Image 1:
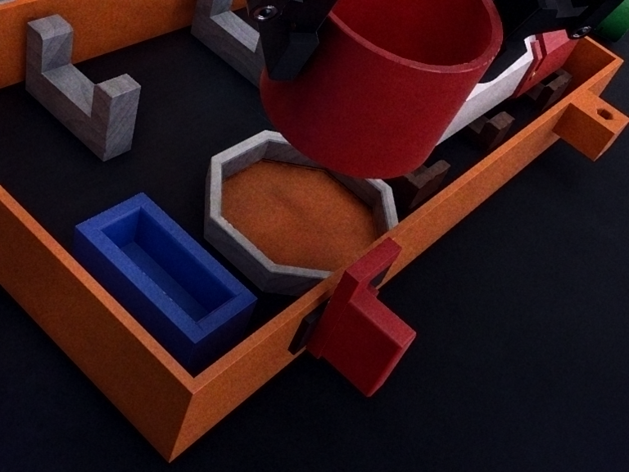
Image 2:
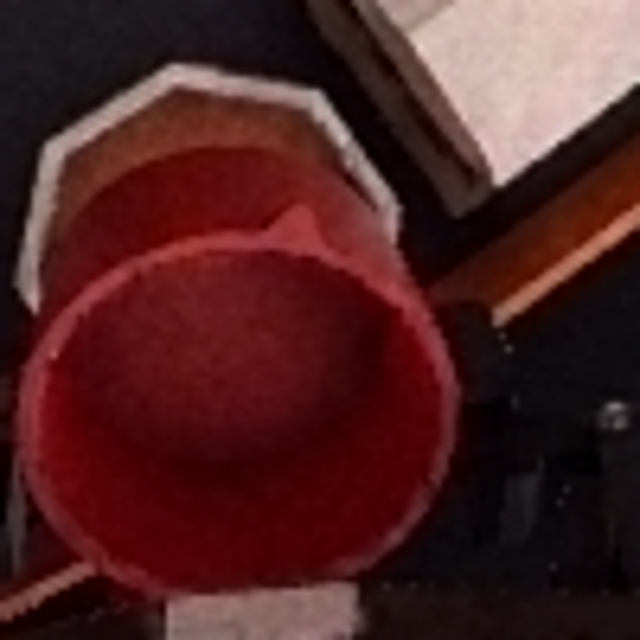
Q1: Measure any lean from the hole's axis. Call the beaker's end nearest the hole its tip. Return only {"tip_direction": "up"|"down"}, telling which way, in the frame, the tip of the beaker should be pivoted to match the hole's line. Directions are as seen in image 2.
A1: {"tip_direction": "down"}

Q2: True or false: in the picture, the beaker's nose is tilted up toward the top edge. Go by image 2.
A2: True

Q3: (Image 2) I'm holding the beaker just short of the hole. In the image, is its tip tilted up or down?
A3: Up

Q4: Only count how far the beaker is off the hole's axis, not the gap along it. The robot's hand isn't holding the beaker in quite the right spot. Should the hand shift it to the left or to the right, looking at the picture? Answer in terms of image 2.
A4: It should shift it to the left.
